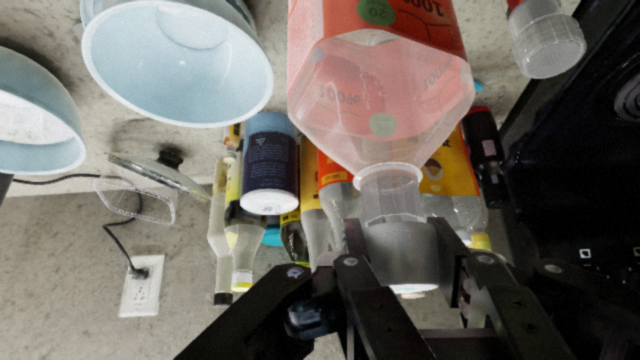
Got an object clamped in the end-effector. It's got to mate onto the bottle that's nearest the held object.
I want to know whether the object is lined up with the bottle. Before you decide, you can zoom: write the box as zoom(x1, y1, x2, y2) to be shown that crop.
zoom(320, 180, 470, 330)
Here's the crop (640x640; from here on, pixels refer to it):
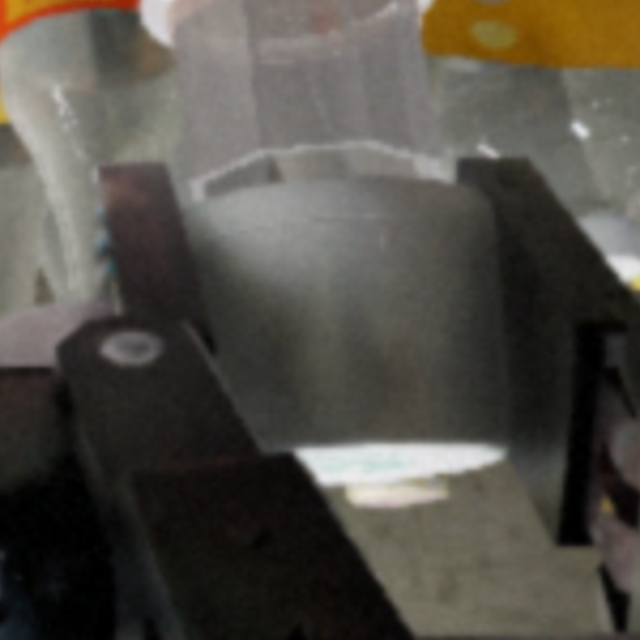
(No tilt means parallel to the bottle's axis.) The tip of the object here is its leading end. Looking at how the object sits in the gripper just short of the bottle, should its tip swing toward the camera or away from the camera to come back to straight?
Its tip should swing 3° away from the camera.
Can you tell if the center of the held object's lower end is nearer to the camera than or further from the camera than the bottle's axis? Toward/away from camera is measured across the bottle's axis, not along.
nearer
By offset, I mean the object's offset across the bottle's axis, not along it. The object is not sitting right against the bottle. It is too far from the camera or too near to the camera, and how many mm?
Too near to the camera, by 6.2 mm.
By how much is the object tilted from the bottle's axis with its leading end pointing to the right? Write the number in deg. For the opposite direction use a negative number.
1
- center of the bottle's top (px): [313, 188]
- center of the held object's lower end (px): [323, 221]
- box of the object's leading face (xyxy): [160, 173, 492, 261]
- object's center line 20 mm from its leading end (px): [347, 428]
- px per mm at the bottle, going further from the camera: 3.1
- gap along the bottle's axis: 5.7 mm
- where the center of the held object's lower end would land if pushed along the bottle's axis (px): [316, 168]
